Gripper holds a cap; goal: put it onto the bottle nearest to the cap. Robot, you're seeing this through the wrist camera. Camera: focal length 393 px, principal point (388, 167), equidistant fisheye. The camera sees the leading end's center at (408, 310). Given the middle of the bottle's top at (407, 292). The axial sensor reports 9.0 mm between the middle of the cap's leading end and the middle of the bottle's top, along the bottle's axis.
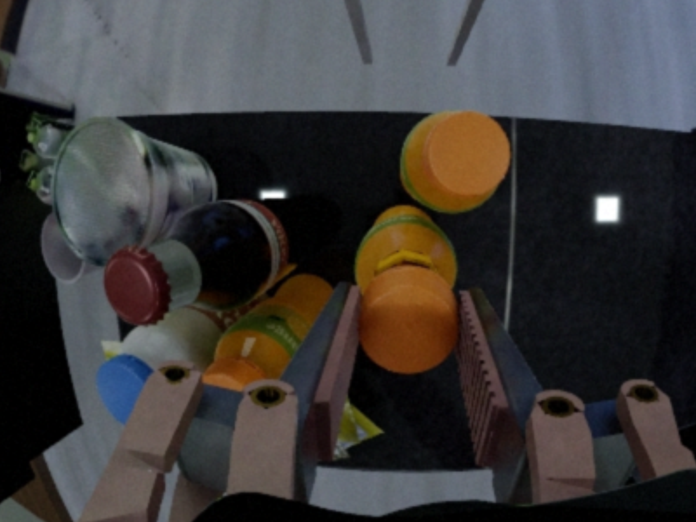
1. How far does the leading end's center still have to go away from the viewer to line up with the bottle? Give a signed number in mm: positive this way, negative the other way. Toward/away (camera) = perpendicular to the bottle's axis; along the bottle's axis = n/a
-4.1
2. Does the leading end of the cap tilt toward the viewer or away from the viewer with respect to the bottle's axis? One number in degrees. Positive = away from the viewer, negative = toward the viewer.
-5
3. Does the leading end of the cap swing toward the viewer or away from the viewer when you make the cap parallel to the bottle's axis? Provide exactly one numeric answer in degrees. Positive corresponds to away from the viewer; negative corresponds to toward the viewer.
5
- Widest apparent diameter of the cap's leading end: 96 px
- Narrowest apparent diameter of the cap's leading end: 86 px
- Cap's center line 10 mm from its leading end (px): (408, 322)
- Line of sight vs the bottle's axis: 15°
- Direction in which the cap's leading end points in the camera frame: [0.04, -0.04, 1.00]
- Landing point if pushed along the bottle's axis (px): (407, 302)
